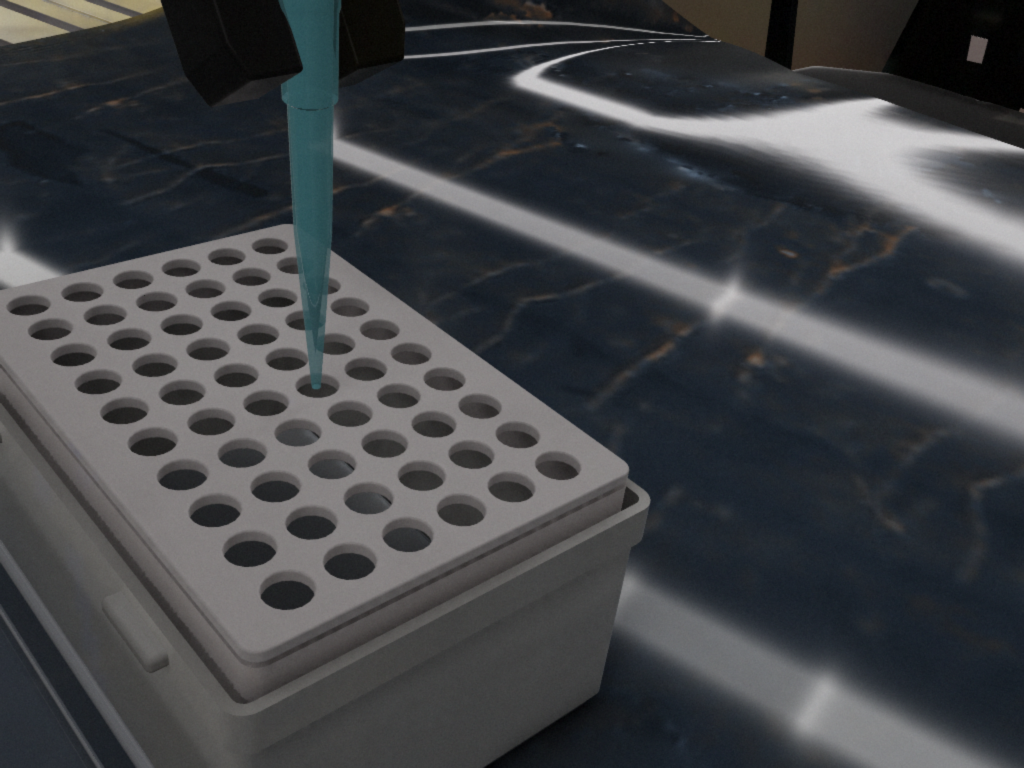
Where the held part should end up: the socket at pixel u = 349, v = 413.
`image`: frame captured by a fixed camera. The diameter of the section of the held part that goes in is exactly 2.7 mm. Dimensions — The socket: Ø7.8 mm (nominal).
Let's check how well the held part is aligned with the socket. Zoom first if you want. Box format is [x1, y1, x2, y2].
[190, 210, 470, 490]
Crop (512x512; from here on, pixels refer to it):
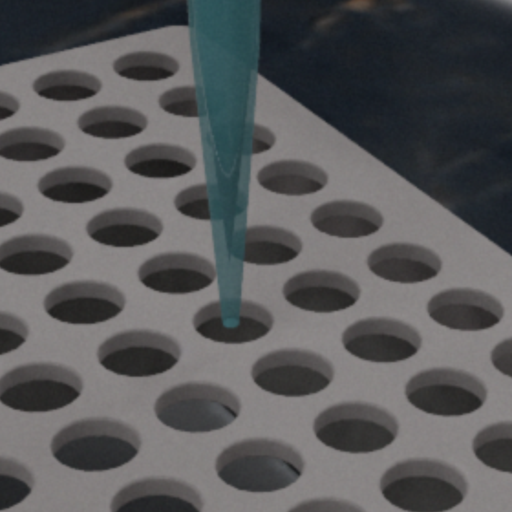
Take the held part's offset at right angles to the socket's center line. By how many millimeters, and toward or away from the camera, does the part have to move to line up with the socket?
4.5 mm toward the camera.
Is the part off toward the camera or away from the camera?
away from the camera
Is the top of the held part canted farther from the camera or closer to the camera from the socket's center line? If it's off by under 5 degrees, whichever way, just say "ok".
ok
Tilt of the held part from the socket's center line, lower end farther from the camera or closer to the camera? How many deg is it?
Farther, 2 degrees
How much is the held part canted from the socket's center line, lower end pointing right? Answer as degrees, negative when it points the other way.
1
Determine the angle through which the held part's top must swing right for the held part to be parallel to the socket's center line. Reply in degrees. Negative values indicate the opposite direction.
1
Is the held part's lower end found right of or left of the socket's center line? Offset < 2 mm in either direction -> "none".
Left
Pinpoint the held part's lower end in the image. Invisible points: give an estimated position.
(230, 323)
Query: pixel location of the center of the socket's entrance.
(292, 371)
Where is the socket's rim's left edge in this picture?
(251, 371)
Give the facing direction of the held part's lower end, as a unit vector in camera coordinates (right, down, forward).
[-0.09, 0.81, 0.58]
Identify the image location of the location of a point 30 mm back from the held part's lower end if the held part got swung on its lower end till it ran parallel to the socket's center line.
(233, 42)
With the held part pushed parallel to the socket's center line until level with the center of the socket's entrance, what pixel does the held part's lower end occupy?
(230, 344)
